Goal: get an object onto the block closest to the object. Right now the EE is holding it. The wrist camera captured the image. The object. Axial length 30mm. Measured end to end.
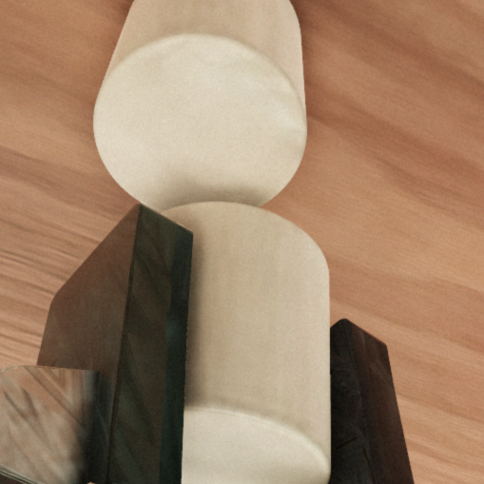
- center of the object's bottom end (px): (225, 272)
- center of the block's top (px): (199, 138)
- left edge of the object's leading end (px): (122, 261)
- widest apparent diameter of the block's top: 215 px
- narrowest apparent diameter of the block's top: 185 px
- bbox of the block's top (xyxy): [93, 35, 307, 222]
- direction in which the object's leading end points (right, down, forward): [0.08, -0.75, 0.65]
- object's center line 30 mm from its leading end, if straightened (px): (215, 453)
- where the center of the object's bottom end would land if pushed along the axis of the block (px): (227, 235)

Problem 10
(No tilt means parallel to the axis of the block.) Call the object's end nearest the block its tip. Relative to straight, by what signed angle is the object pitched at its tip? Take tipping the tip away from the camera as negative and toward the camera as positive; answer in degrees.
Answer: +8°

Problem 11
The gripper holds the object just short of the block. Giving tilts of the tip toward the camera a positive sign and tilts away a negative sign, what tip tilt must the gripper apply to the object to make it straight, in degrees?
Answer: -8°

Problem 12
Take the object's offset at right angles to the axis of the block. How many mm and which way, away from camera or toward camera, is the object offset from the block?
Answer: 16.3 mm away from the camera.

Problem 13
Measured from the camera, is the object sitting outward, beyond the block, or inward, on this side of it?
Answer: Outward
